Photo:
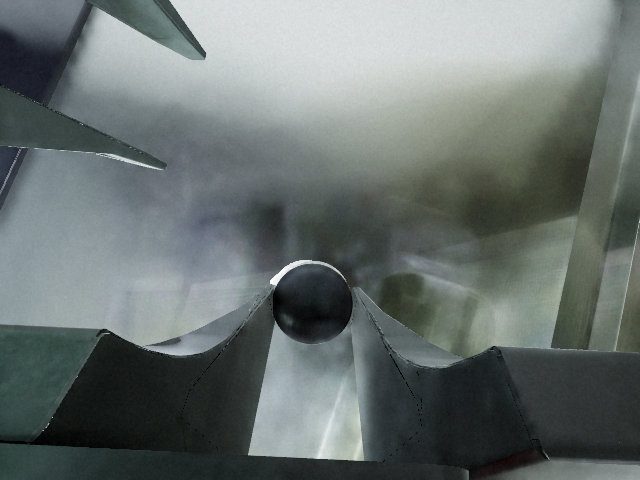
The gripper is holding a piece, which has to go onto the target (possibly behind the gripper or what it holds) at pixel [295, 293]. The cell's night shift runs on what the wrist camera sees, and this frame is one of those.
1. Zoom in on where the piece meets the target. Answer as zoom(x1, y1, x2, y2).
zoom(230, 190, 410, 370)
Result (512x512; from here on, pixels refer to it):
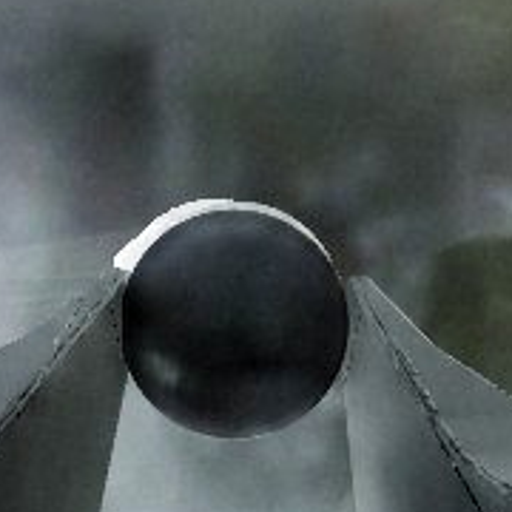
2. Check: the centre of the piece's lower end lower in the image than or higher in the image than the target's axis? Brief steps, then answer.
Leading end at (237, 305), target at (187, 293)
Gap along the axis ≈ 5.9 mm
Pushed straight on, it lands at (242, 305)
Its miss has a component of 11.0 px toward the bottom of the picture
Scale that way ≈ 5.5 px/mm
Offset = 11.0 / 5.5 = 2.0 mm
Final answer: lower
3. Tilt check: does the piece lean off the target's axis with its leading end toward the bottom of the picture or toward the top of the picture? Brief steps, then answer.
Leading end at (237, 305)
10 mm back along its center line: (235, 315)
If it were straight, that would be at (228, 306)
The difference has a component of 9.3 px toward the bottom of the picture
At about 6.14 px/mm, that's 9.3 / 6.14 = 1.5 mm
Its back end leans asin(1.5 / 10) = 9° that way, so its leading end points toward the top of the picture
Final answer: up
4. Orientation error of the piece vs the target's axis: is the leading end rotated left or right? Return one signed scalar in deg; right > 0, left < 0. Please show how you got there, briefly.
Leading end at (237, 305)
10 mm back along its center line: (235, 315)
If it were straight, that would be at (228, 306)
The difference has a component of 7.4 px right
At about 5.95 px/mm, that's 7.4 / 5.95 = 1.2 mm
Its back end leans asin(1.2 / 10) = 7° that way, so its leading end points left
Final answer: -7
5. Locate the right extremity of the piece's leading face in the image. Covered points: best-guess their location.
(341, 303)
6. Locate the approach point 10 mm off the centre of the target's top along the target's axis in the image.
(175, 294)
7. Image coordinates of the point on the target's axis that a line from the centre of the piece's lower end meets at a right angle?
(180, 293)
